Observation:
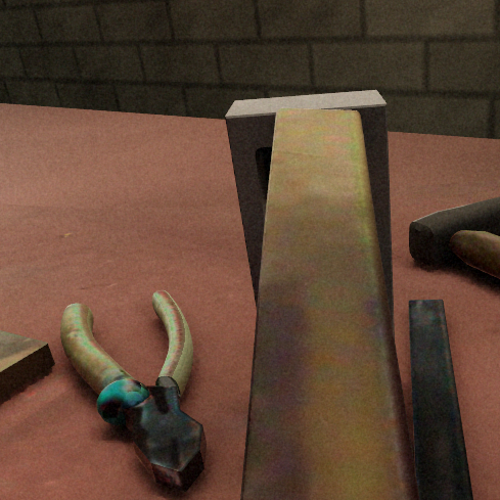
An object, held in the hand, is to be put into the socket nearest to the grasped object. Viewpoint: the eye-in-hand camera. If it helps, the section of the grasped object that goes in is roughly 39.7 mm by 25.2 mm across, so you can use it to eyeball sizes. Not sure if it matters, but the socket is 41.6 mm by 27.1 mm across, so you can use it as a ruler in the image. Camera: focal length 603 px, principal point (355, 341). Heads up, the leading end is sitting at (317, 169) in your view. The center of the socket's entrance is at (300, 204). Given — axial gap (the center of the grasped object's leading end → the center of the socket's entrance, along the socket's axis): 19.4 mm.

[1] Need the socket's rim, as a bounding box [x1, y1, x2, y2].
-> [253, 141, 342, 261]
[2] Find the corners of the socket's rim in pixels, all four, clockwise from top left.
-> (253, 148), (333, 141), (342, 255), (270, 261)
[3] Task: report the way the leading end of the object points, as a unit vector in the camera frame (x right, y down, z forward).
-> [-0.06, -0.68, 0.73]
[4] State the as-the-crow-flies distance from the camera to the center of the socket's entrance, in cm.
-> 22.2 cm
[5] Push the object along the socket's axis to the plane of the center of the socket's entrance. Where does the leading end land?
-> (316, 155)
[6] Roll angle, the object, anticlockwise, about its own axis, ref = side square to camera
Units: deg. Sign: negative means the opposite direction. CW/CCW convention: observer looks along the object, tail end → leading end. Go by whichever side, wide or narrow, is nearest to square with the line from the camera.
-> -2
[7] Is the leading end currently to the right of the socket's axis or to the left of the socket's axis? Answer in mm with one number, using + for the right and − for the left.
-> +6
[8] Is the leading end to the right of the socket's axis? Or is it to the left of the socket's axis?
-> Right
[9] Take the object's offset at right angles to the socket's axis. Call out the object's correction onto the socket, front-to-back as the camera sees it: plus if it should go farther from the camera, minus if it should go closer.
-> +17 mm
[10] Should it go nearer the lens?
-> No
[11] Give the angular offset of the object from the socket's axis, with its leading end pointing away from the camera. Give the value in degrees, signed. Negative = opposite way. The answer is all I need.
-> -13
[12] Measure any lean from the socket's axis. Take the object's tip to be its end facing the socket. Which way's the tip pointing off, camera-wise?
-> Toward the camera.
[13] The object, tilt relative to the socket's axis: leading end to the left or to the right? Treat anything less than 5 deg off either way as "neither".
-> neither
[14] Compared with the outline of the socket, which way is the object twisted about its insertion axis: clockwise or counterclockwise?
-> It's twisted clockwise.
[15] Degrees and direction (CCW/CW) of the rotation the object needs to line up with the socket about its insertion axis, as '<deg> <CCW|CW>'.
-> 6 CCW
